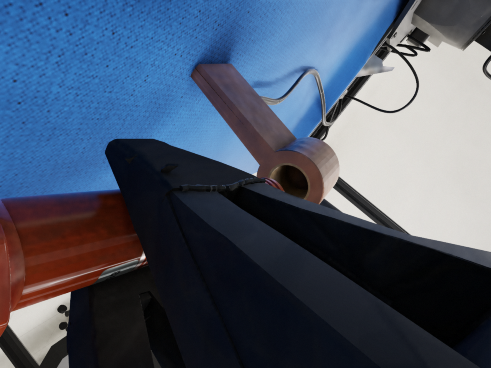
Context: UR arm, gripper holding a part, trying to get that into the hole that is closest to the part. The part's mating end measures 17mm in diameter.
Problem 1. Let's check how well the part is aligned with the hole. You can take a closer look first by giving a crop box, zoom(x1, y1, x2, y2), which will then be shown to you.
zoom(230, 100, 370, 240)
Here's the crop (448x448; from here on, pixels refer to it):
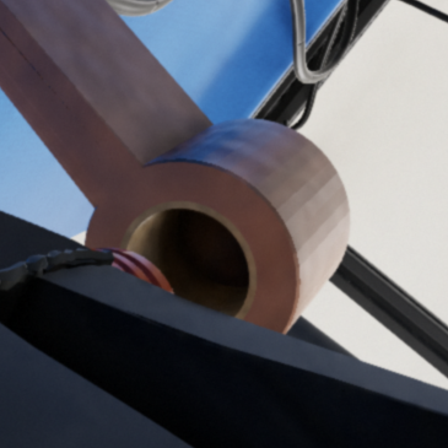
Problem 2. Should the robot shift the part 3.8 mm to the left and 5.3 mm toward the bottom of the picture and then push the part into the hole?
No. Swing the part's back end 5° to the right and 14° toward the bottom of the picture, pivoting on its leading end. Then make that move, and guide it straight in.
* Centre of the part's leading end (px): x=115, y=322
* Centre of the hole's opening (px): x=185, y=272
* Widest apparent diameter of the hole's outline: 132 px
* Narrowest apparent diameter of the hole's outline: 117 px
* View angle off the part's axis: 29°
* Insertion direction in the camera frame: [0.46, -0.30, 0.84]
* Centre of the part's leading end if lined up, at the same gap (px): x=84, y=358
